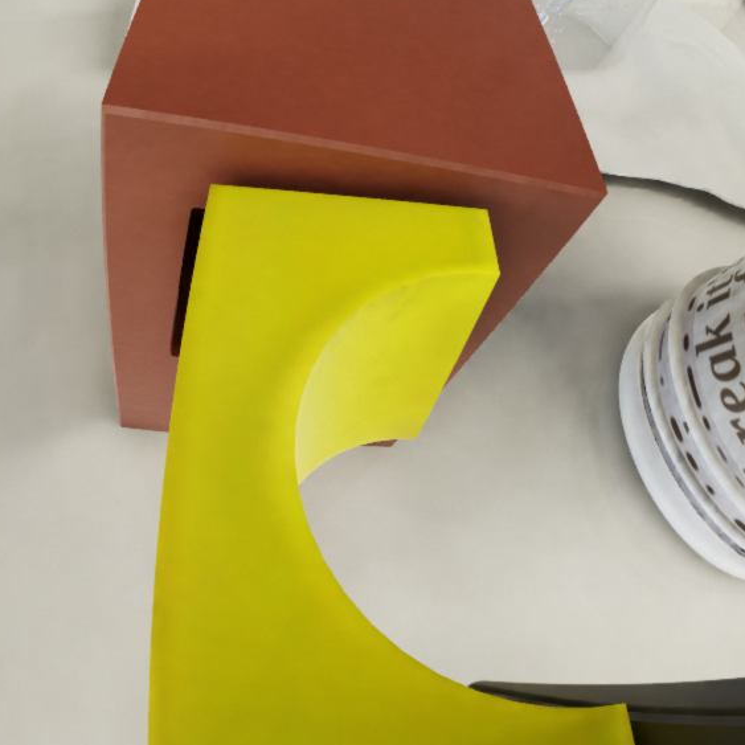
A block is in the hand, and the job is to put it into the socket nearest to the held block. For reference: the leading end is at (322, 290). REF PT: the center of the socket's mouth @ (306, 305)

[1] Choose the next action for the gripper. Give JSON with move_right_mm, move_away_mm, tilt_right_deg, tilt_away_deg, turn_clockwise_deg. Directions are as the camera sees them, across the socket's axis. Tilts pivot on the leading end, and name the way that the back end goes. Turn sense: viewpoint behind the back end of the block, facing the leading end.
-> {"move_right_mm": -2.1, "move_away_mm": 9.6, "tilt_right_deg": 1, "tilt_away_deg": 10, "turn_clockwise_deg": 2}

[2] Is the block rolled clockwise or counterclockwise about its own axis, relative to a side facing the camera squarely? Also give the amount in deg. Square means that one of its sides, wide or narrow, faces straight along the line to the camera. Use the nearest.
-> Clockwise, 11.3 deg

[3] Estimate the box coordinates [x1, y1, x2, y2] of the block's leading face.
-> [189, 159, 491, 381]

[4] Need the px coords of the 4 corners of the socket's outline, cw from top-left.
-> (184, 196), (484, 240), (389, 376), (169, 355)

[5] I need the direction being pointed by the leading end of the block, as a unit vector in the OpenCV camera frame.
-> [-0.12, -0.68, 0.72]

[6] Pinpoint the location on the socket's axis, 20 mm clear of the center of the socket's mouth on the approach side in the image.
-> (310, 446)

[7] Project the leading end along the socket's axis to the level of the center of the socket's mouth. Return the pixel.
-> (322, 263)
